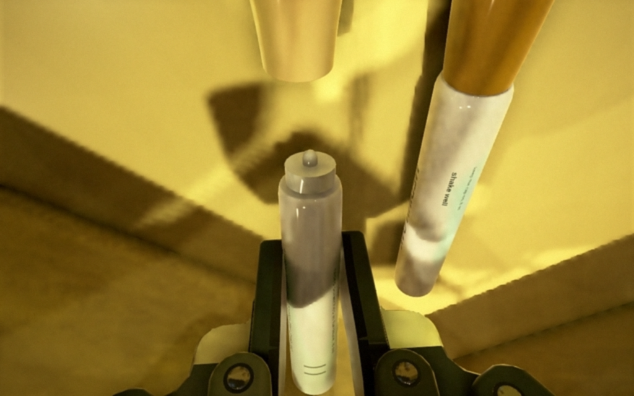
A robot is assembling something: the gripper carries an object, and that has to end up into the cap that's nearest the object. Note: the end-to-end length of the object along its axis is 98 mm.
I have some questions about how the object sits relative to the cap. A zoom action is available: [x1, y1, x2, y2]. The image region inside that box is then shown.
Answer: [150, 0, 460, 310]
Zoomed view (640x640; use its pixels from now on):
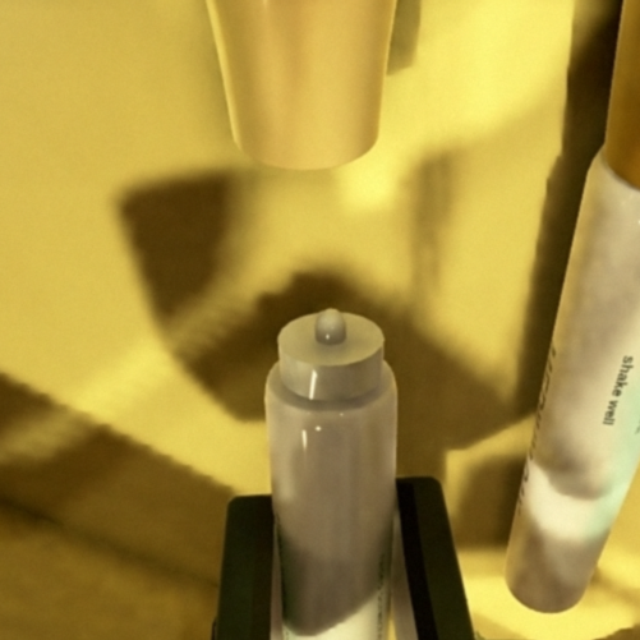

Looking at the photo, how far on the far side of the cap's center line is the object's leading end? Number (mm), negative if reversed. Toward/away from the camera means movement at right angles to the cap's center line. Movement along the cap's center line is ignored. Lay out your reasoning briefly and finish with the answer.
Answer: Leading end at (330, 310), cap at (306, 132)
Gap along the axis ≈ 18.8 mm
Pushed straight in, it lands at (328, 161)
Its miss has a component of 28.9 px towards the camera
Scale that way ≈ 5.33 px/mm
Offset = 28.9 / 5.33 = 5.4 mm
So: -5.4

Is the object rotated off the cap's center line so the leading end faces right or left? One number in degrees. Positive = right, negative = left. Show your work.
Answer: Leading end at (330, 310)
50 mm back along its center line: (336, 600)
If it were straight, that would be at (332, 541)
The difference has a component of 2.2 px right
At about 6.31 px/mm, that's 2.2 / 6.31 = 0.3 mm
Its rear end leans asin(0.3 / 50) = 0° that way
So: 0

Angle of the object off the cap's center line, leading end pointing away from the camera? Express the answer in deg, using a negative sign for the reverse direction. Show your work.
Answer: Leading end at (330, 310)
50 mm back along its center line: (336, 600)
If it were straight, that would be at (332, 541)
The difference has a component of 63.0 px towards the camera
At about 5.63 px/mm, that's 63.0 / 5.63 = 11.2 mm
Its rear end leans asin(11.2 / 50) = 13° that way, so its leading end points away from the camera
So: 13

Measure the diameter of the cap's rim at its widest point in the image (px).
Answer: 130 px

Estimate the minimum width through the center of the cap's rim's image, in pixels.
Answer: 66 px

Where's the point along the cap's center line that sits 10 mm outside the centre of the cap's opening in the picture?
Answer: (309, 217)

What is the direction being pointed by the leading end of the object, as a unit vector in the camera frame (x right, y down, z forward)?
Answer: [-0.01, -0.81, -0.58]

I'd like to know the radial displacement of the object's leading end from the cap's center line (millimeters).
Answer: 5.8 mm
